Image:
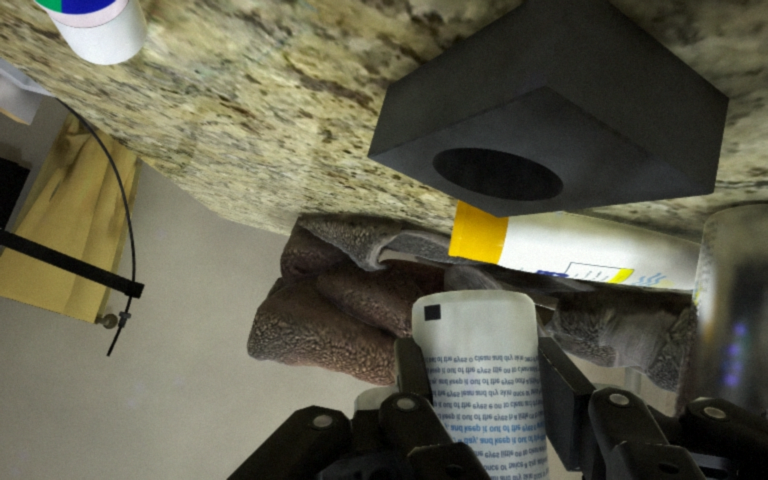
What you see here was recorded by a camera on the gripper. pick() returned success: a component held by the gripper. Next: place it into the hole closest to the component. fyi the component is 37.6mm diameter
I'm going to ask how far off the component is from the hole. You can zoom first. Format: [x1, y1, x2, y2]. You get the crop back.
[210, 0, 680, 470]
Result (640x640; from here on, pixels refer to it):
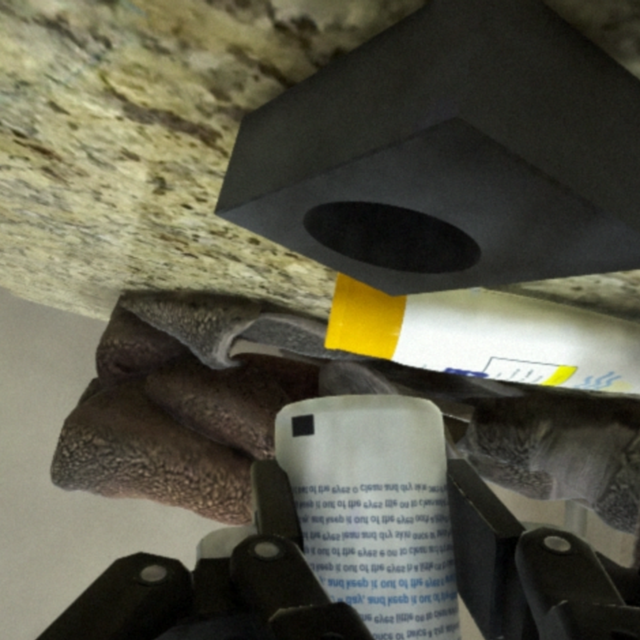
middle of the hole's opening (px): (389, 240)
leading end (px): (356, 404)
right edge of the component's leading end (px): (435, 401)
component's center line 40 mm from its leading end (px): (366, 588)
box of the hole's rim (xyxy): [302, 201, 481, 273]
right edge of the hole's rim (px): (479, 260)
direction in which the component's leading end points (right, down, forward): [-0.01, -0.97, 0.25]
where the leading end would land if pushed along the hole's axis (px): (392, 258)
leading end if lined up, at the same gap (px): (350, 396)
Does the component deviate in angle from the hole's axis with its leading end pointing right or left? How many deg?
left, 17 degrees
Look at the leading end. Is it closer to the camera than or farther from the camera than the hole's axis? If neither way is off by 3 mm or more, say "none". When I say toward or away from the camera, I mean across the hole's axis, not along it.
farther
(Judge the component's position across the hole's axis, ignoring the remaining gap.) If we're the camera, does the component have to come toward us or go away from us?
toward us
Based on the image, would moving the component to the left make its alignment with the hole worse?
No
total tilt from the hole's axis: 17 degrees
